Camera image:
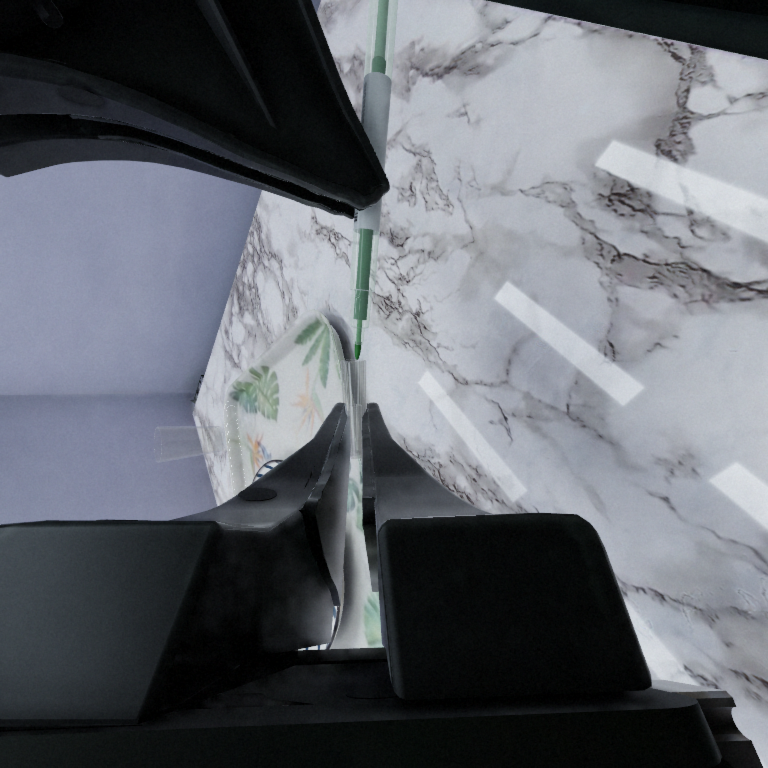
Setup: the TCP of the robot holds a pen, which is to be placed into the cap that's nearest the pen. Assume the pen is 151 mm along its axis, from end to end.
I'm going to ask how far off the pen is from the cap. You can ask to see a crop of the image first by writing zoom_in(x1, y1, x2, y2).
zoom_in(300, 280, 400, 380)
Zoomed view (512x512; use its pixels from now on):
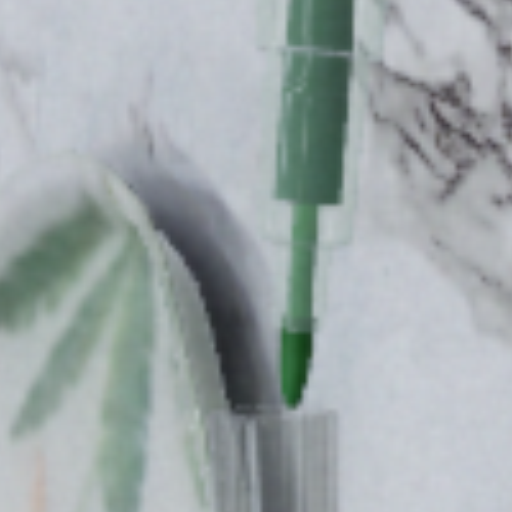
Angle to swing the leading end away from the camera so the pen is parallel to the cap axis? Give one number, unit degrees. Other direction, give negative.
-2
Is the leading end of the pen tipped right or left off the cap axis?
Left
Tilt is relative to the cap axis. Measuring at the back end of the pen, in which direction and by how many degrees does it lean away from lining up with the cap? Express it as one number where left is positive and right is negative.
-5°
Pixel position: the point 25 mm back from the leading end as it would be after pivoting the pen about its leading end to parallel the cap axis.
(286, 80)
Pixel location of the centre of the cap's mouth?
(274, 413)
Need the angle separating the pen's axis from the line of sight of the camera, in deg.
83°
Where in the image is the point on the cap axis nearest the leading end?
(274, 405)
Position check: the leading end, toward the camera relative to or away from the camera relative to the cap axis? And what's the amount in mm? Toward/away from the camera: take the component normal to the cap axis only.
Hard to tell from this view: probably between 10.0 mm toward and 11.0 mm away. A closer look or another angle would help.
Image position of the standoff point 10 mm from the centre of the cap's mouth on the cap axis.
(272, 287)
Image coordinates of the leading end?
(291, 410)
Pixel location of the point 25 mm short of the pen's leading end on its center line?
(316, 81)
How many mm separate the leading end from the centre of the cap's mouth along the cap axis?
0.6 mm
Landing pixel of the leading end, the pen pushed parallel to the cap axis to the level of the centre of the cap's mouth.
(291, 418)
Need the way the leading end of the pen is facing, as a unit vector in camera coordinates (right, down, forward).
[-0.09, 0.98, 0.18]
